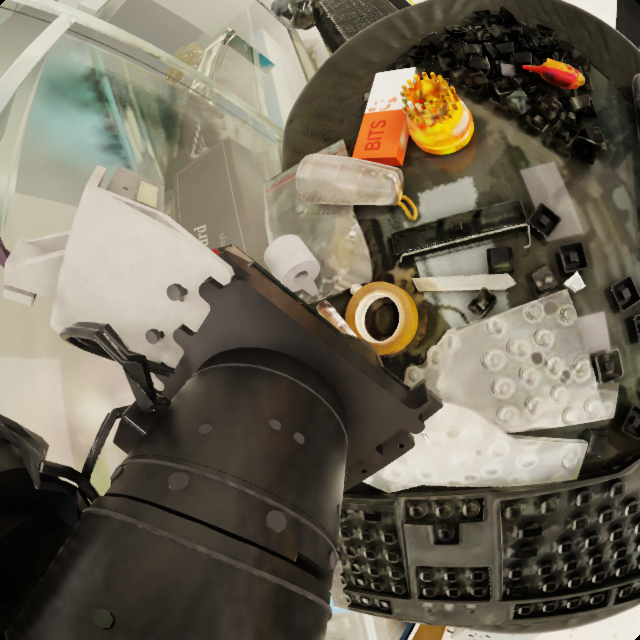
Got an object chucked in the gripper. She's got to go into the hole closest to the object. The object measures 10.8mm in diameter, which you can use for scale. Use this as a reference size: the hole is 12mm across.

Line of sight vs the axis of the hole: 57 degrees
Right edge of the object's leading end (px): (326, 300)
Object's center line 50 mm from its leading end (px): (364, 359)
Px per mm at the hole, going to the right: 1.4
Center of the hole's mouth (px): (300, 276)

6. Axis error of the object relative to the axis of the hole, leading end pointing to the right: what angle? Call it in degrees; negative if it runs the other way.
-4

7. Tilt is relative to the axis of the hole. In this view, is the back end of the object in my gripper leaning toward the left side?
No
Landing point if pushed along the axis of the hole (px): (304, 280)
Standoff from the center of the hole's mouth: 24.2 mm
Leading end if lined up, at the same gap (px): (317, 301)

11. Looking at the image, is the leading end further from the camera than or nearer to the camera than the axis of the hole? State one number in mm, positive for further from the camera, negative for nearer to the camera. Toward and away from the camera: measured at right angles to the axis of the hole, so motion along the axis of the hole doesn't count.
7.4

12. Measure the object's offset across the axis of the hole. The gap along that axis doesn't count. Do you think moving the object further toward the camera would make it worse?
No

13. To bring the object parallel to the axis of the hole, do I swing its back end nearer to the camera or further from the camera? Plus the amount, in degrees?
Further, 1 degree
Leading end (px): (321, 304)
